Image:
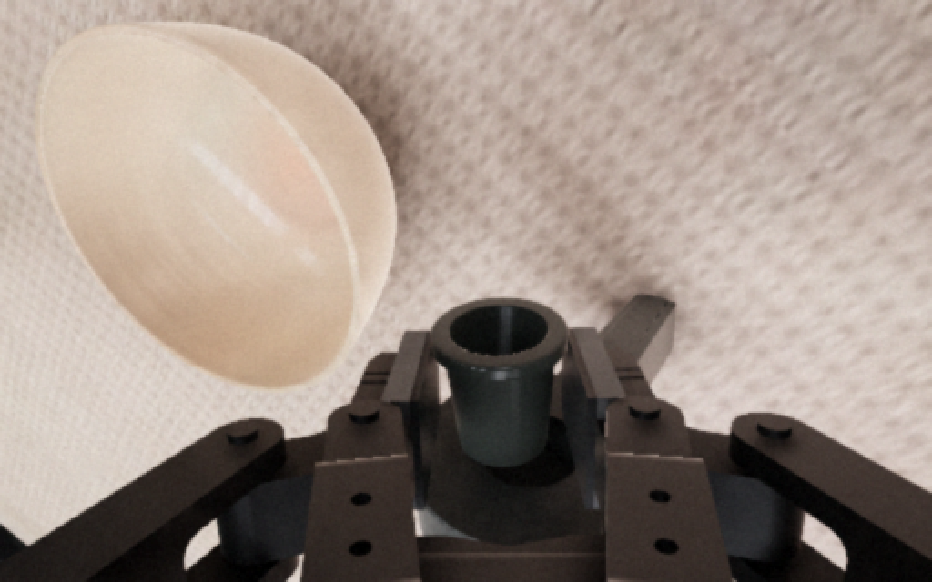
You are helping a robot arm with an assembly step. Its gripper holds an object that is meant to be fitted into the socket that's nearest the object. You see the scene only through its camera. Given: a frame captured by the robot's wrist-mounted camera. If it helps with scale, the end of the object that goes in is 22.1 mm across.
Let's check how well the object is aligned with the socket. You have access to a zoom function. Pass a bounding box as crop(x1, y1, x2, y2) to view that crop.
crop(370, 270, 660, 560)
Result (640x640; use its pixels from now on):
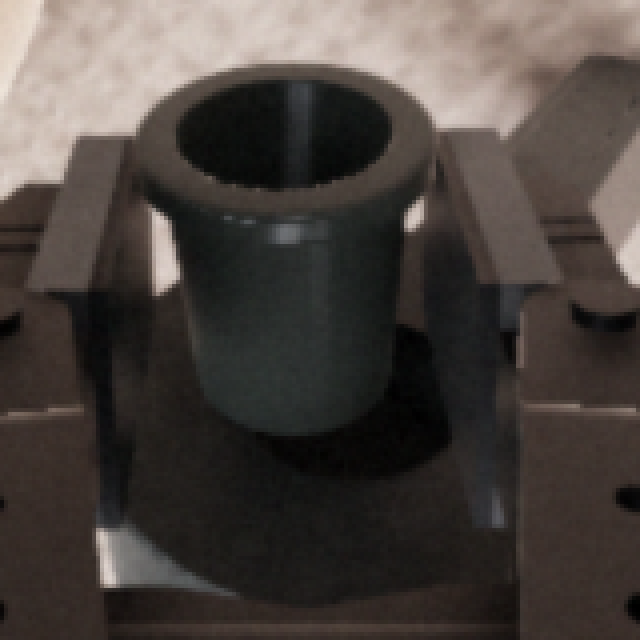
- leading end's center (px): [294, 376]
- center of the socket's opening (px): [355, 393]
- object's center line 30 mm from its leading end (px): [283, 133]
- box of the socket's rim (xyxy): [244, 317, 469, 480]
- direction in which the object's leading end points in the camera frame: [0.06, 0.89, 0.46]
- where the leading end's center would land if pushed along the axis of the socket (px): [296, 397]
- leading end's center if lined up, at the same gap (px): [354, 373]

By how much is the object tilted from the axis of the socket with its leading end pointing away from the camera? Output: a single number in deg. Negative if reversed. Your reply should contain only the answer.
-5

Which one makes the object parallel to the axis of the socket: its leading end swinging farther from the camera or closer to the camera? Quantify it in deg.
farther, 5 degrees
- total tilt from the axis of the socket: 5 degrees
